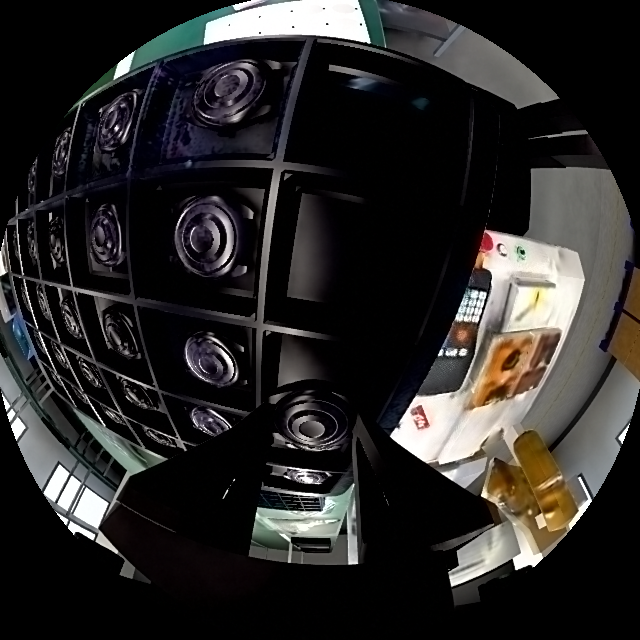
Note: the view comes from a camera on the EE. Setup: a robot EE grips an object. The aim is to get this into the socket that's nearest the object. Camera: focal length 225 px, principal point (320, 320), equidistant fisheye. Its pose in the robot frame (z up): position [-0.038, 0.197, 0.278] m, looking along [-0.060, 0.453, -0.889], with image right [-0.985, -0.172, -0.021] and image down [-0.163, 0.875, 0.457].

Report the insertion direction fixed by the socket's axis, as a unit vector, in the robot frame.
[0.00, 0.00, -1.00]

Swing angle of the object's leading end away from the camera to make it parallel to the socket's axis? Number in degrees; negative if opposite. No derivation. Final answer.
-6

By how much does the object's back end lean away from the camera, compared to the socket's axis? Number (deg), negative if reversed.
-6

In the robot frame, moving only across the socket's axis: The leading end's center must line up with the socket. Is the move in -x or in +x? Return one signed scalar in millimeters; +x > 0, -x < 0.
-7

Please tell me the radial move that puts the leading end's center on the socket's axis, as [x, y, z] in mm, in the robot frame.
[-6.6, -4.4, 0.0]

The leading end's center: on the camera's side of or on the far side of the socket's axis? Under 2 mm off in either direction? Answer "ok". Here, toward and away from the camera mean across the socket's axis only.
far side

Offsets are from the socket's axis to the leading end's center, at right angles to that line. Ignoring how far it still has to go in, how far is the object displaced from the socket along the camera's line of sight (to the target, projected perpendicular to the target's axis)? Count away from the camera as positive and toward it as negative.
+3 mm

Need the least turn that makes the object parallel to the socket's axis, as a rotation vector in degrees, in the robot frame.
[-6, -1, 0]

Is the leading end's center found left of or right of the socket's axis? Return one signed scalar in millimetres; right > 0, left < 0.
-7

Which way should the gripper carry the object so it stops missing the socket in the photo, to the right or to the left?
It should carry it to the right.
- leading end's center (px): (313, 410)
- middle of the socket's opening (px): (328, 392)
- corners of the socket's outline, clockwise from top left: (263, 330), (413, 353), (373, 430), (261, 417)
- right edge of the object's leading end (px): (354, 410)
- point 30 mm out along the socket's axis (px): (329, 442)
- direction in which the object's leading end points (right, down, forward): [0.03, -0.36, 0.93]
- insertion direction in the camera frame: [0.02, -0.46, 0.89]
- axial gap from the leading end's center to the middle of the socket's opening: 9 mm
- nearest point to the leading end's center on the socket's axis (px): (328, 406)
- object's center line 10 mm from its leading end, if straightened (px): (312, 426)
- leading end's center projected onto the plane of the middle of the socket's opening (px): (314, 396)
